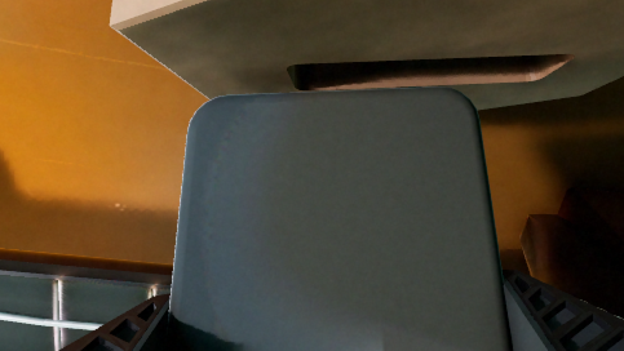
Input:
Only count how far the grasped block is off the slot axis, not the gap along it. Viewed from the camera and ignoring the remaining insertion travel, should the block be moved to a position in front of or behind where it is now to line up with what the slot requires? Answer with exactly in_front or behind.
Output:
behind
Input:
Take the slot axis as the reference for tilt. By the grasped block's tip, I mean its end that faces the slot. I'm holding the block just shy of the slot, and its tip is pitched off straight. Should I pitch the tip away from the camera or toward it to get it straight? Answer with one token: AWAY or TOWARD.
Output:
TOWARD
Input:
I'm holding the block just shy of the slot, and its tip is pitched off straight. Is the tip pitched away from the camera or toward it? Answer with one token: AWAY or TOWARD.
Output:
AWAY
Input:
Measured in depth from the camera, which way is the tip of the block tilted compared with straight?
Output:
Away from the camera
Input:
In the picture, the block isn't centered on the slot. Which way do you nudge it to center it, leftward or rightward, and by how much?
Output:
Rightward, 22.0 mm
